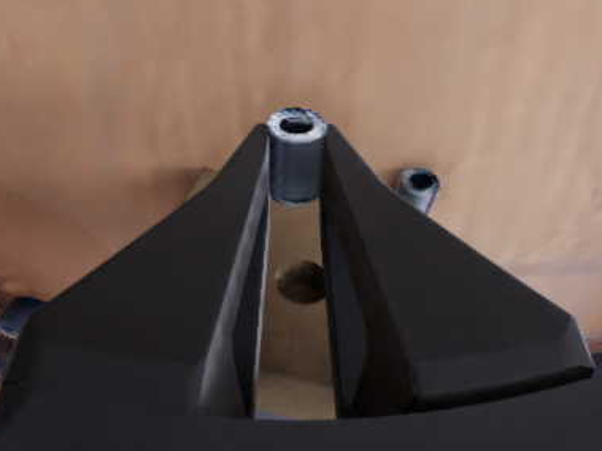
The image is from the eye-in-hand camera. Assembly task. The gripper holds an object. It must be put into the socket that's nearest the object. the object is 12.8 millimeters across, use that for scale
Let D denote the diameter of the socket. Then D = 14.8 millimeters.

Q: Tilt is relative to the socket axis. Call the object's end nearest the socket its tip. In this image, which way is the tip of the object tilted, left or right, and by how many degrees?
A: Right, 6 degrees
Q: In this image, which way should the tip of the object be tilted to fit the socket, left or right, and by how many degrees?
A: Left, 6 degrees
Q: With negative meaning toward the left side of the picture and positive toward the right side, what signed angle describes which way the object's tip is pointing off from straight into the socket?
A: +6°
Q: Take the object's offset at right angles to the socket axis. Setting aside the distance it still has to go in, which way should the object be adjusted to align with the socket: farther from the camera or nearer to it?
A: Nearer
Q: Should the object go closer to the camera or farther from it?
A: Closer
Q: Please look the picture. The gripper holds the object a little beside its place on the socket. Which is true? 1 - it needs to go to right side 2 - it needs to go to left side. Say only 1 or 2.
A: 1
